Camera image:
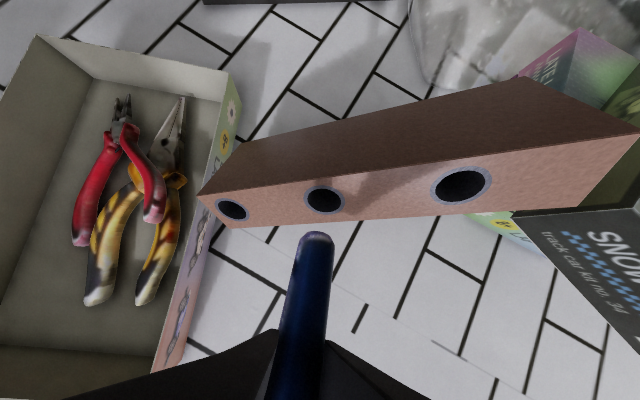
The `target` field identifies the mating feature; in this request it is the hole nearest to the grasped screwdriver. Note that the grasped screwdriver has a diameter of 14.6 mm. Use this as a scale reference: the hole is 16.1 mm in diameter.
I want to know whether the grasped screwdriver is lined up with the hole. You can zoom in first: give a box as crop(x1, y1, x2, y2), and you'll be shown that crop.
crop(190, 100, 490, 400)
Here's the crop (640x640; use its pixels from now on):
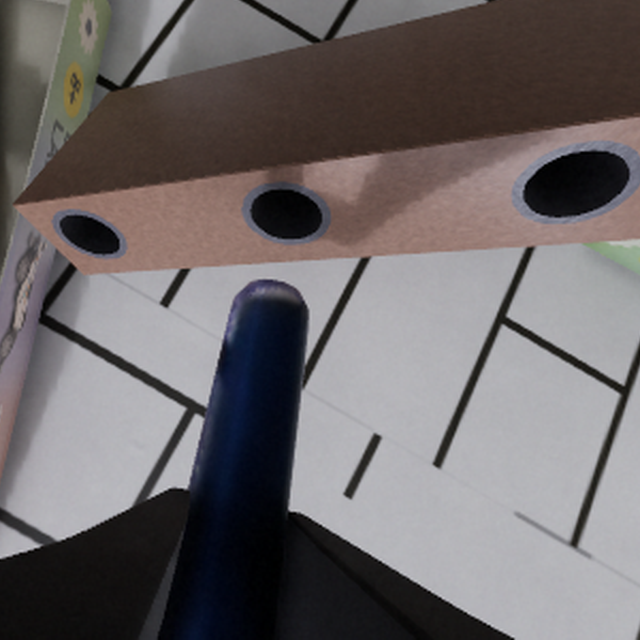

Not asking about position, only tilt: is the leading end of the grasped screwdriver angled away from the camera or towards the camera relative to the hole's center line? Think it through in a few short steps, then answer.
If it were straight, the grasped screwdriver would be seen about 57° from end-on
It's seen about 62° from end-on
Its back end leans 62 - 57 = 5° away from the camera, so its leading end points towards the camera
Answer: towards

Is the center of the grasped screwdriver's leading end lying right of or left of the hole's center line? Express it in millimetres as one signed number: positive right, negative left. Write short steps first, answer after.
Leading end at [274, 288], hole at [285, 215]
Gap along the axis ≈ 18.7 mm
Pushed straight in, it lands at [287, 217]
Its miss has a component of 2.1 px right
Scale that way ≈ 4.52 px/mm
Offset = 2.1 / 4.52 = 0.5 mm
Answer: +0.5

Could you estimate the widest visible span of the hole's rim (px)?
72 px

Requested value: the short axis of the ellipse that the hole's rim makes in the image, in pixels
49 px

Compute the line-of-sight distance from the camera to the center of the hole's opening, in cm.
8.9 cm

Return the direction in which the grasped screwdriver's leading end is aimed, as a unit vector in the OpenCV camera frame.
[0.15, -0.77, 0.62]

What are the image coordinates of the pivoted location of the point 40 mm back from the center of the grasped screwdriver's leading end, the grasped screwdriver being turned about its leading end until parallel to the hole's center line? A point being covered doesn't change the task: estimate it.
[222, 562]
